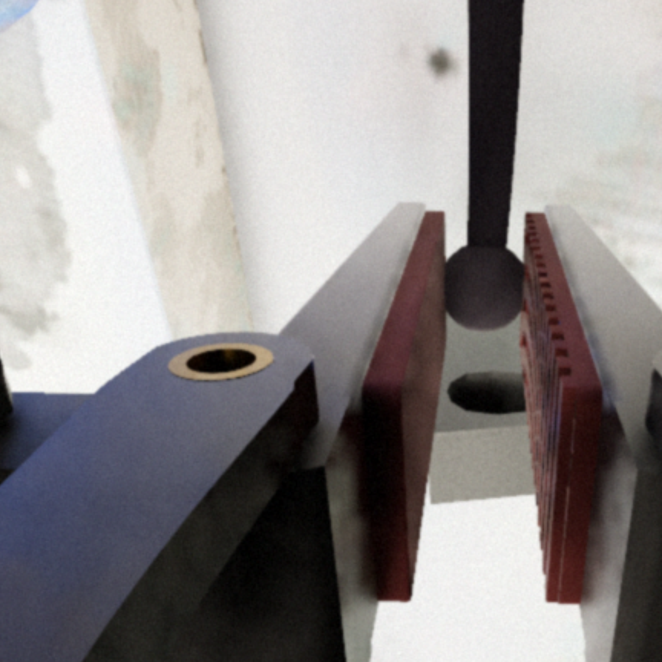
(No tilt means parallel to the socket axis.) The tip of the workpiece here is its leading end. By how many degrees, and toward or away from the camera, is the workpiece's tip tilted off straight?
5 degrees, toward the camera.
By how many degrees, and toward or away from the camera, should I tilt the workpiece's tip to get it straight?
5 degrees, away from the camera.
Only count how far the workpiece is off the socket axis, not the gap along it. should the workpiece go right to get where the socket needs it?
yes
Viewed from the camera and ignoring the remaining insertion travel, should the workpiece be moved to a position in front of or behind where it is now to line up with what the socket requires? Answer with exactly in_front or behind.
behind
